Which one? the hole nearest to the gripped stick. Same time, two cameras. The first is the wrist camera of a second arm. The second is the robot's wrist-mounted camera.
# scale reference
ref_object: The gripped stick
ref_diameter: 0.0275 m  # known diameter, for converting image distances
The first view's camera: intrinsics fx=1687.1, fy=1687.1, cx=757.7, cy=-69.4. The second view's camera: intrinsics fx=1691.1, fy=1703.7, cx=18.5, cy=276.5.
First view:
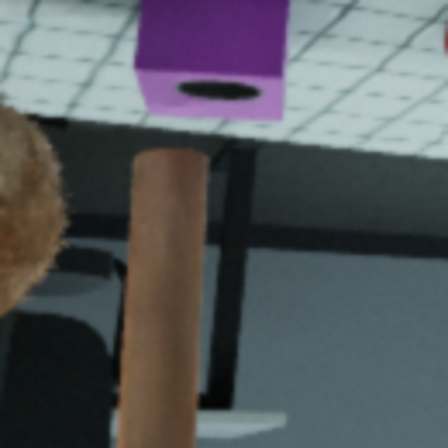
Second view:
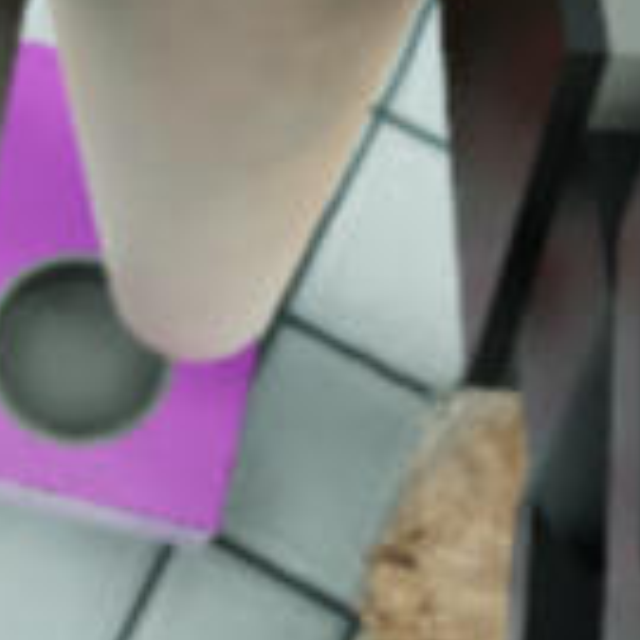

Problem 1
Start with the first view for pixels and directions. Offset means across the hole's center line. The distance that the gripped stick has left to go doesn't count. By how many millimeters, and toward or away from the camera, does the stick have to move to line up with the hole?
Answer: 12.1 mm toward the camera.

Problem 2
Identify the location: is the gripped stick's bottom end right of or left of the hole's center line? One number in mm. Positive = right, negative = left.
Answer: -15.3

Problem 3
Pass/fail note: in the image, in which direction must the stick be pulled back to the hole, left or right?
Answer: Right

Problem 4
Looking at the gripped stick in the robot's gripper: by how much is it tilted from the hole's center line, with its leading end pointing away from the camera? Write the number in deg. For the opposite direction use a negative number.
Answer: 6

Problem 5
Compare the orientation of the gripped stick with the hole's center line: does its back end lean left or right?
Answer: Right

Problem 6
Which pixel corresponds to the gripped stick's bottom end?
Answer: [171, 157]

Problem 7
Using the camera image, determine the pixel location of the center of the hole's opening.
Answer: [219, 90]

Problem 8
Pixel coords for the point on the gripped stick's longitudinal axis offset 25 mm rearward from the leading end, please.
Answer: [168, 219]

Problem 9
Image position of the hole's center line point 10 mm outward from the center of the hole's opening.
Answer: [216, 115]

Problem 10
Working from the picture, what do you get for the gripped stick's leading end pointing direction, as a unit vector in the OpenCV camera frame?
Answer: [-0.09, -0.91, 0.40]

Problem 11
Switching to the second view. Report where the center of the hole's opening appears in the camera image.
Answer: [78, 348]

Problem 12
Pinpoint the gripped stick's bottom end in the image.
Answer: [196, 276]

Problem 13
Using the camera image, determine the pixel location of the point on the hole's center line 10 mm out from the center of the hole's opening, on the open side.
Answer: [80, 337]

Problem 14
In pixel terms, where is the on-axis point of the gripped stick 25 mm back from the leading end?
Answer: [199, 250]

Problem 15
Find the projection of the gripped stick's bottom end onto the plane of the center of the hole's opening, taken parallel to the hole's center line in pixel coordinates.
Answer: [182, 309]

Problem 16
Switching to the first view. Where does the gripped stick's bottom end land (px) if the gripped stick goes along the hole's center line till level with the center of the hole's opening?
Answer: [178, 94]
